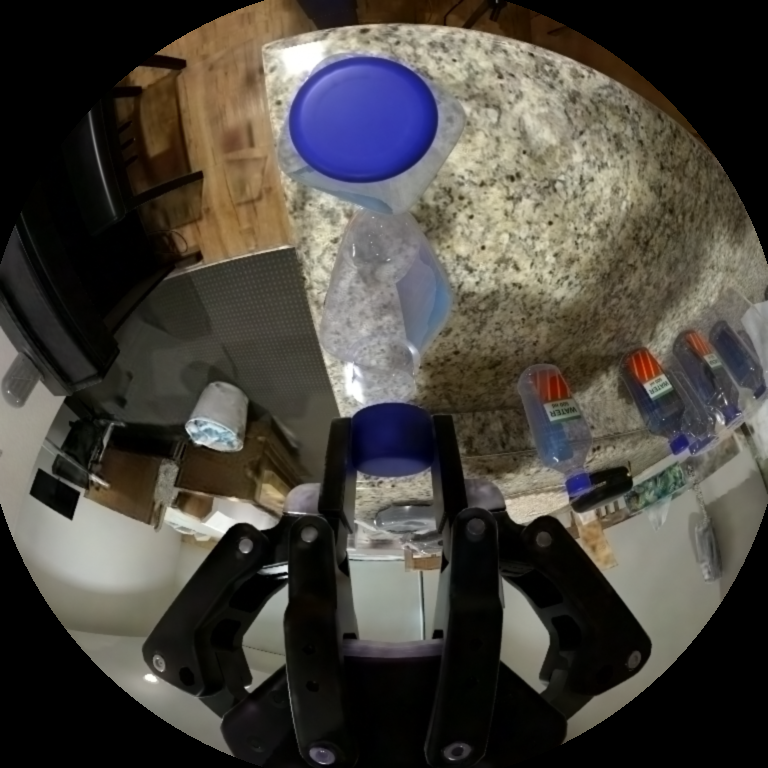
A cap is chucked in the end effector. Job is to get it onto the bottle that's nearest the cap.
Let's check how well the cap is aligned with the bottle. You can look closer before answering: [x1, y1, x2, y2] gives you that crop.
[330, 330, 490, 490]
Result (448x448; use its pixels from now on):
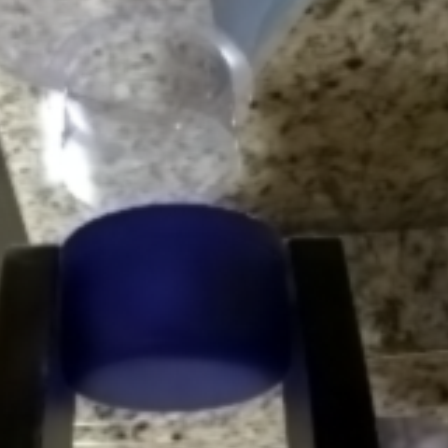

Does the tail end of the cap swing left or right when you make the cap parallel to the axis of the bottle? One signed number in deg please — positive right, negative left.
1

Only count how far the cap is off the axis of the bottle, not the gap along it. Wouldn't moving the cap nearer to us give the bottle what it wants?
Yes

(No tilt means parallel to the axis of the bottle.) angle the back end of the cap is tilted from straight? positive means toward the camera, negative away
-7°
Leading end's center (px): [172, 258]
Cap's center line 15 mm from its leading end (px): [174, 363]
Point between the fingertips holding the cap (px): [173, 286]
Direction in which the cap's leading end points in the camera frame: [-0.01, -0.83, 0.56]
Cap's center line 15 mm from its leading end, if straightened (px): [176, 358]
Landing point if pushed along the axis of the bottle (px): [169, 184]
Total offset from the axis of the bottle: 5.1 mm
